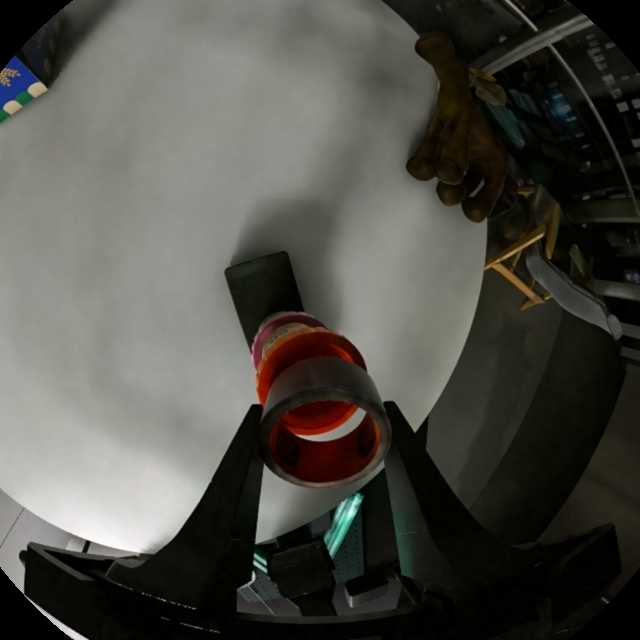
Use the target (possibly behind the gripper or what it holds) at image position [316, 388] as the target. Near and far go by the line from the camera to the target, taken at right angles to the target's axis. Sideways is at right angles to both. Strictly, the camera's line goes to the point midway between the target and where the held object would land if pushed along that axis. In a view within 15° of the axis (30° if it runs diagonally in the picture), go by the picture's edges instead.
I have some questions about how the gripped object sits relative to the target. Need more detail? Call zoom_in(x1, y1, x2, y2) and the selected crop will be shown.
zoom_in(180, 310, 390, 520)
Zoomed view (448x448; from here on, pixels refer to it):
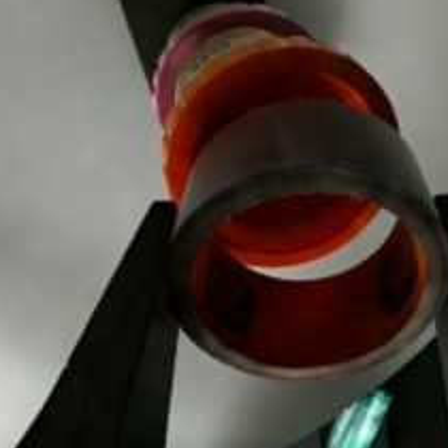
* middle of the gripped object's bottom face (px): (304, 206)
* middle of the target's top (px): (290, 168)
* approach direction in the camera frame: [-0.28, -0.18, 0.94]
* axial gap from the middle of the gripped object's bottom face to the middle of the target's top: 7.3 mm
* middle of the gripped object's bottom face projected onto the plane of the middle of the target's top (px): (294, 190)
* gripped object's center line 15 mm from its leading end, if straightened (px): (330, 245)

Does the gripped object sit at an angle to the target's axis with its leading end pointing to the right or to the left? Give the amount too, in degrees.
15° right

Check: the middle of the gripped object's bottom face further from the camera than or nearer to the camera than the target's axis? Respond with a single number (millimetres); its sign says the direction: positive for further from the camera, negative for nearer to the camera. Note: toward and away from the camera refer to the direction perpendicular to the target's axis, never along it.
4.9

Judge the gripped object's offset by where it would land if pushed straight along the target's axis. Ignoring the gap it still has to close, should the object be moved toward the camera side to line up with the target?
Yes
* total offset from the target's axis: 5.2 mm
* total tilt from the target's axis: 15°
